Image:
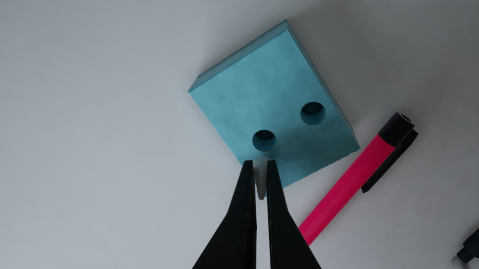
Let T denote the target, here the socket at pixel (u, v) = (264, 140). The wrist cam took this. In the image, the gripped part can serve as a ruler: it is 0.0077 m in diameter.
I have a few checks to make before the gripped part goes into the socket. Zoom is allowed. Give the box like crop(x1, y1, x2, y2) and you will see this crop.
crop(200, 100, 320, 220)
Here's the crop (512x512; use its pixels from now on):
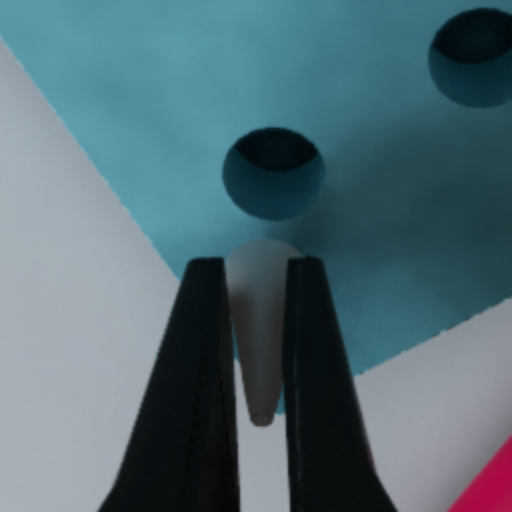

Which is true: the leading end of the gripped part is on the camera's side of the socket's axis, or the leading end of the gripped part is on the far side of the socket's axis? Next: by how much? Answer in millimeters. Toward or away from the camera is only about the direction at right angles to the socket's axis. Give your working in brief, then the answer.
Leading end at (266, 268), socket at (274, 174)
Gap along the axis ≈ 4.2 mm
Pushed straight in, it lands at (267, 248)
Its miss has a component of 74.3 px away from the camera
Scale that way ≈ 9.29 px/mm
Offset = 74.3 / 9.29 = 8.0 mm
So: 8.0 mm to the far side

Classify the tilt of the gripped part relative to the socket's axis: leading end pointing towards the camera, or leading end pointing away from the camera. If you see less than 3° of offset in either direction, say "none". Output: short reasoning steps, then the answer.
If it were straight, the gripped part would be seen about 28° from end-on
It's seen about 43° from end-on
Its back end leans 43 - 28 = 15° away from the camera, so its leading end points towards the camera
So: towards

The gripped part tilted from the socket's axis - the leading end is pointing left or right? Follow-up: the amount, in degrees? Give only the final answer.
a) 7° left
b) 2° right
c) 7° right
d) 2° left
d
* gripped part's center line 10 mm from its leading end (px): (263, 344)
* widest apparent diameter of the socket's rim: 103 px
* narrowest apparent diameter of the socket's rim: 93 px
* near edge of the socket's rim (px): (278, 127)
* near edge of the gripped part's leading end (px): (269, 238)
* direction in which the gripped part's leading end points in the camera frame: [0.07, -0.63, 0.77]
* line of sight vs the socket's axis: 25°
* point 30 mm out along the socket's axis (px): (260, 331)
